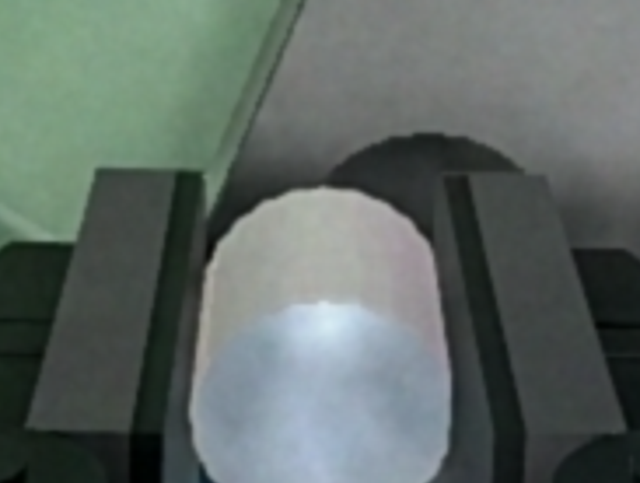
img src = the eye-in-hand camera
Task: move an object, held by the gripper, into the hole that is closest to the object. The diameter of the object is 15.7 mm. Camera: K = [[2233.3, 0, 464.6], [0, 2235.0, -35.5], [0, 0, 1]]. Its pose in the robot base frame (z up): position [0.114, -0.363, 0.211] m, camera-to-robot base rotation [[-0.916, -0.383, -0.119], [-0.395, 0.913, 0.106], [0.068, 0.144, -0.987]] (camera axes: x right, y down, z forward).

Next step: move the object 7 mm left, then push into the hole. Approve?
Not yet. That move goes the wrong way. Tilt the object's rear end 10 degrees toward the camera, pivoting on its leading end. Move the object 7 mm right. Then push it straight in.

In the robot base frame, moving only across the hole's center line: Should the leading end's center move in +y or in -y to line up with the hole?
-y

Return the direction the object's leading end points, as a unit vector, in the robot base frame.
[0.06, -0.16, -0.99]

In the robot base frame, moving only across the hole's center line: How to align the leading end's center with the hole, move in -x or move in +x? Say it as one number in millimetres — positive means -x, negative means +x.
7

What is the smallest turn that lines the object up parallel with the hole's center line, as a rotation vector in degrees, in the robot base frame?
[9, 3, 0]

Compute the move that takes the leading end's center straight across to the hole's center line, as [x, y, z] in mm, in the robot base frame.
[-6.5, -2.7, 0.0]
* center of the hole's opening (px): (426, 272)
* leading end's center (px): (323, 296)
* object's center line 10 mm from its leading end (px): (323, 369)
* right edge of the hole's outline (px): (567, 257)
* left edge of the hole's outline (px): (284, 287)
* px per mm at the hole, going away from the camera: 14.2
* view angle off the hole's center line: 16 degrees
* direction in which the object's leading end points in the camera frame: [-0.06, -0.31, 0.95]
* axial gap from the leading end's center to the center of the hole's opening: 6 mm
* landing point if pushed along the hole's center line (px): (323, 272)
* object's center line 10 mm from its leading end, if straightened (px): (324, 343)
